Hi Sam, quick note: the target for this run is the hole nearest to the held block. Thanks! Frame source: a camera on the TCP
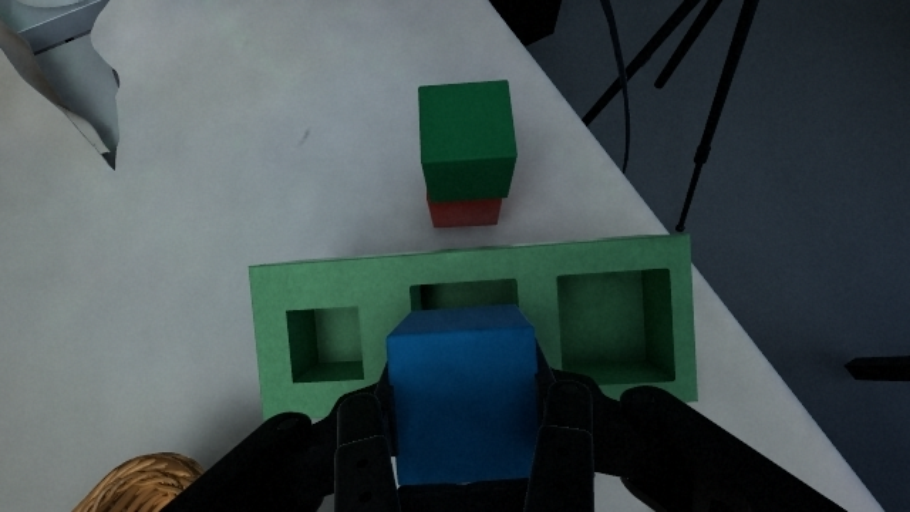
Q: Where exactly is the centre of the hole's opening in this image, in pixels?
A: (466, 336)
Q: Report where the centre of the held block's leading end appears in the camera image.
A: (466, 362)
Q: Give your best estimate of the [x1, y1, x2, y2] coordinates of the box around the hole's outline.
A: [409, 278, 524, 393]
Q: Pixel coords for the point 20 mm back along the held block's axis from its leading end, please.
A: (466, 377)
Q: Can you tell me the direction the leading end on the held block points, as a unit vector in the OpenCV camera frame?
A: [0.04, -0.02, 1.00]
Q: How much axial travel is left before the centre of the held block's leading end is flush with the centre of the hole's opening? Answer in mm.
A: Unclear when looking along the axis: roughly 0 to 17 mm. A side view would help.
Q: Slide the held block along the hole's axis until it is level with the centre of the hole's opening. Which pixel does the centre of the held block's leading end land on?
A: (467, 359)
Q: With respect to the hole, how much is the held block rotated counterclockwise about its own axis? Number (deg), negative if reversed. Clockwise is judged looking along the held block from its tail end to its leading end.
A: 0
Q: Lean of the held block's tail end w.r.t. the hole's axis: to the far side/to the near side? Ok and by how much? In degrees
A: 2 deg to the near side
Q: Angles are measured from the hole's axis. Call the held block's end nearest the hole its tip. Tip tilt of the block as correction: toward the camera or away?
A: As correction, the tip should be tilted 2° toward the camera.
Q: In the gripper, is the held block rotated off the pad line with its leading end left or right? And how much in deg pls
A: 1 deg right
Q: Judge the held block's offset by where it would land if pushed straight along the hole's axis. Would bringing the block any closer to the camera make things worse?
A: No
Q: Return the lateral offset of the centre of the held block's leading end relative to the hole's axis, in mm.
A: 10.8
